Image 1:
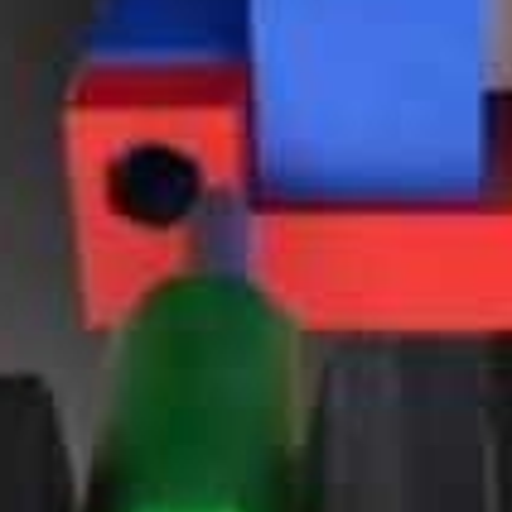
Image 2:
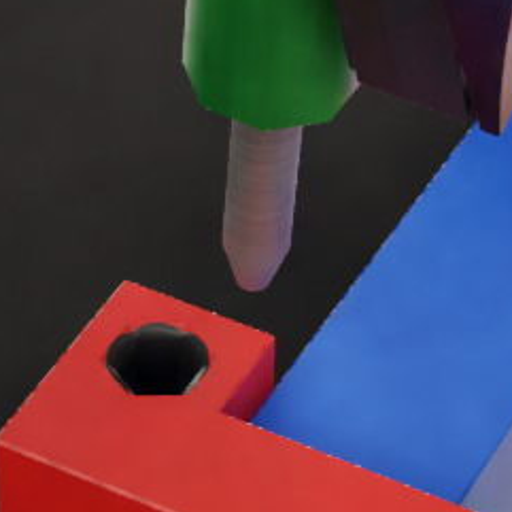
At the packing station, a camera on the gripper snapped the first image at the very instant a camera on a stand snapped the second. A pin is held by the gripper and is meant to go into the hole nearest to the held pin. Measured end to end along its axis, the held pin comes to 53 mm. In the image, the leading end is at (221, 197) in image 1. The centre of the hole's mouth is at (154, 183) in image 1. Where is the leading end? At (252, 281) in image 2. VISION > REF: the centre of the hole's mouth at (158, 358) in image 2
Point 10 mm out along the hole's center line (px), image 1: (139, 237)
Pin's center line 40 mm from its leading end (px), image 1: (197, 471)
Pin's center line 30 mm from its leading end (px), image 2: (276, 24)
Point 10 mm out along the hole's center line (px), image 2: (158, 277)
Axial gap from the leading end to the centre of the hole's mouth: 9.7 mm
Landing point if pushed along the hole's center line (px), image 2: (251, 359)
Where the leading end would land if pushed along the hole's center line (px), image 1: (231, 146)
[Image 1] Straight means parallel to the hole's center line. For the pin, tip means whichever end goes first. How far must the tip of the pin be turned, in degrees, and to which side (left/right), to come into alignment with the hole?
3.3 degrees, right
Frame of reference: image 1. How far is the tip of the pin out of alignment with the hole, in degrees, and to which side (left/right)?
3.3 degrees, left
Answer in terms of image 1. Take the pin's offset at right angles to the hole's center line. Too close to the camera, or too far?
Too close.
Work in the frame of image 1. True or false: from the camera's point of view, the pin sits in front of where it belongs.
True
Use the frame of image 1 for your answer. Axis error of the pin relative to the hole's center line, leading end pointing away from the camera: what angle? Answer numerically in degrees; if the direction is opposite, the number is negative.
0.8
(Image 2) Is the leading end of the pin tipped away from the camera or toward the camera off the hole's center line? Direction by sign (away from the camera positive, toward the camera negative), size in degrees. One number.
1.8
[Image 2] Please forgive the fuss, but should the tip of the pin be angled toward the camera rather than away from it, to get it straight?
Yes
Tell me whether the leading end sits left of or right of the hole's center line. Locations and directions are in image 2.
Right
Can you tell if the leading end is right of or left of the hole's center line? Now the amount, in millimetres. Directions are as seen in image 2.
Right, 8.4 mm
